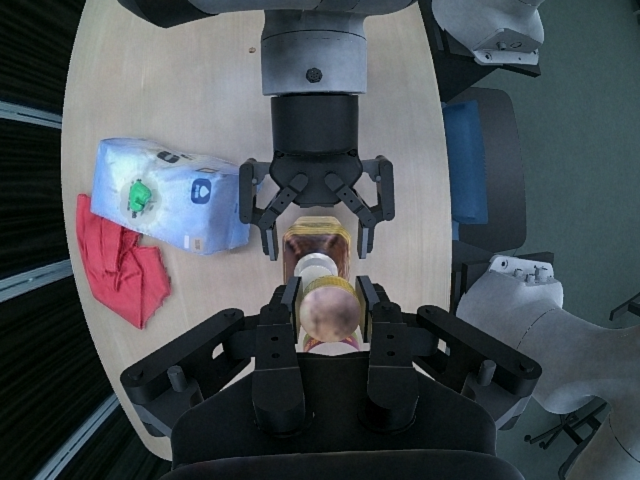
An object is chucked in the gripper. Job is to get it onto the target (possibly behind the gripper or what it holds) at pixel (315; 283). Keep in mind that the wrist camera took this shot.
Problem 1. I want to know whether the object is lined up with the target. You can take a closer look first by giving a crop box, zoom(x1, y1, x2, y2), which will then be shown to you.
zoom(270, 220, 370, 320)
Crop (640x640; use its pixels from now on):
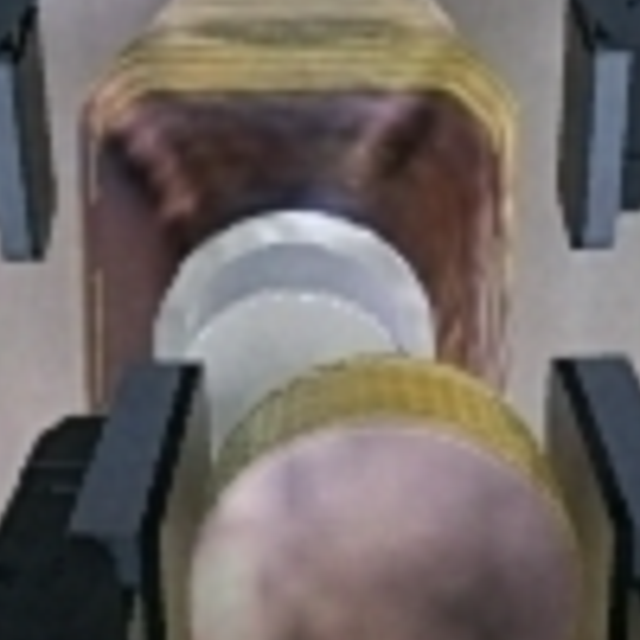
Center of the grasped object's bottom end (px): (380, 528)
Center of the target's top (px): (293, 408)
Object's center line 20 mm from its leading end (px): (384, 599)
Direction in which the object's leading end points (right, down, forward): [0.02, -0.06, 1.00]
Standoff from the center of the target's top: 0.0235 m
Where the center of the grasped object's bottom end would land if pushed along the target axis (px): (371, 442)
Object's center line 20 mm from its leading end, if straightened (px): (390, 622)

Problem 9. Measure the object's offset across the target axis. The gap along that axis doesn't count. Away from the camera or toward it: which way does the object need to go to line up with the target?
toward

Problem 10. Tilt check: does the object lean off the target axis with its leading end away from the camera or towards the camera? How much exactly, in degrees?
Away, 6 degrees

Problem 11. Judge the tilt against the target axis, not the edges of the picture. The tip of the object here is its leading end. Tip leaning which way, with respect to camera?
Away from the camera.
